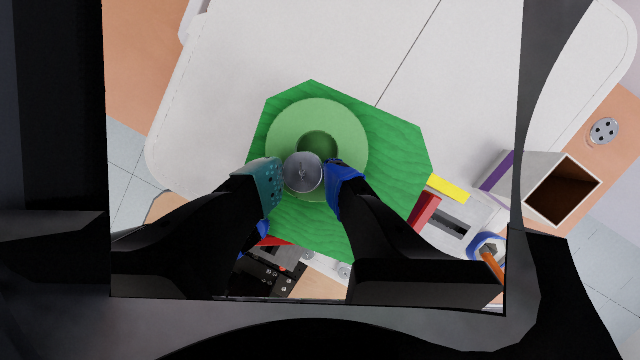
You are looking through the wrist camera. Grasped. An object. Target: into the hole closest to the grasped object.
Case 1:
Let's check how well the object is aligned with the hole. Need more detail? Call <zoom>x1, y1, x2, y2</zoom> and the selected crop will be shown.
<zoom>230, 90, 360, 220</zoom>
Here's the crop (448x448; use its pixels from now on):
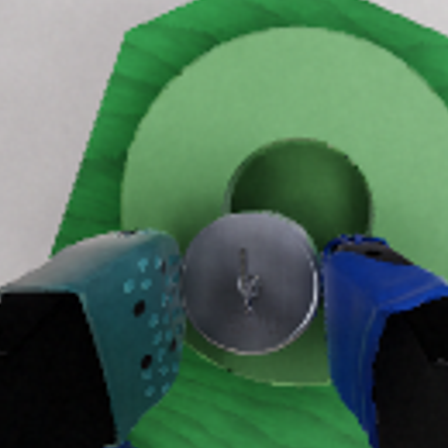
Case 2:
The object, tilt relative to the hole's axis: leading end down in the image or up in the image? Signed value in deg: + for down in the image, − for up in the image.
1
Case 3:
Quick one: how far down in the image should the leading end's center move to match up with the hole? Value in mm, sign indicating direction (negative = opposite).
-11.0
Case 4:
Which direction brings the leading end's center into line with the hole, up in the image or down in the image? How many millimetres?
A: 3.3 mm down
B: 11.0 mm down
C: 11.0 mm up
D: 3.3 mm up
C
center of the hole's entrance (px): (297, 215)
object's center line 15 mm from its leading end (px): (249, 285)
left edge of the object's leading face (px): (193, 274)
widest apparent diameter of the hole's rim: 154 px
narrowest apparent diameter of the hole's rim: 152 px
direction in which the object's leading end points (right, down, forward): [0.03, -0.17, 0.98]
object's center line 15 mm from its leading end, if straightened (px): (250, 288)
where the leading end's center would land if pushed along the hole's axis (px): (259, 273)
